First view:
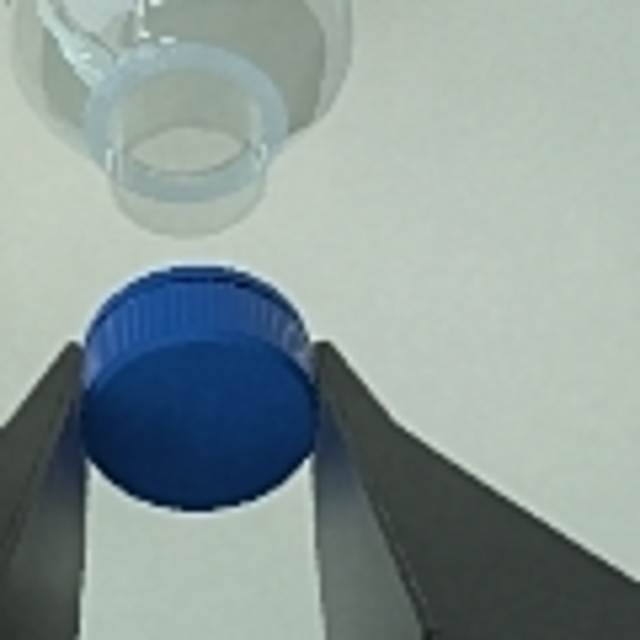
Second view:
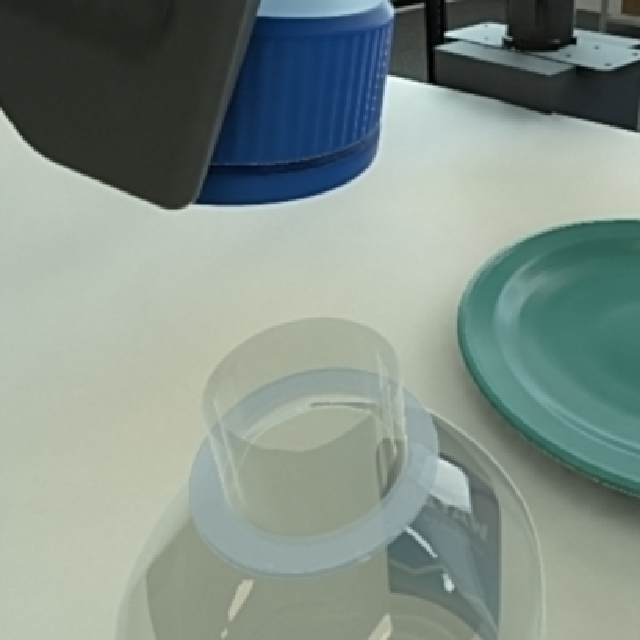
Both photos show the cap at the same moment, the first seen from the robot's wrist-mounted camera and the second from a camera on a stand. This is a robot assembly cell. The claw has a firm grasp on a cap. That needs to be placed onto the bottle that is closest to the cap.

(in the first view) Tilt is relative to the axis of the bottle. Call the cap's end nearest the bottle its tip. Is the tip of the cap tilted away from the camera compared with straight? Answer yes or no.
yes

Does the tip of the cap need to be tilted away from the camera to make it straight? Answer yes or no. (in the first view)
no

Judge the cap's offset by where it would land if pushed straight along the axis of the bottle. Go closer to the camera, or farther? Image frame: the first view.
Closer.

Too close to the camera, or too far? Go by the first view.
Too far.
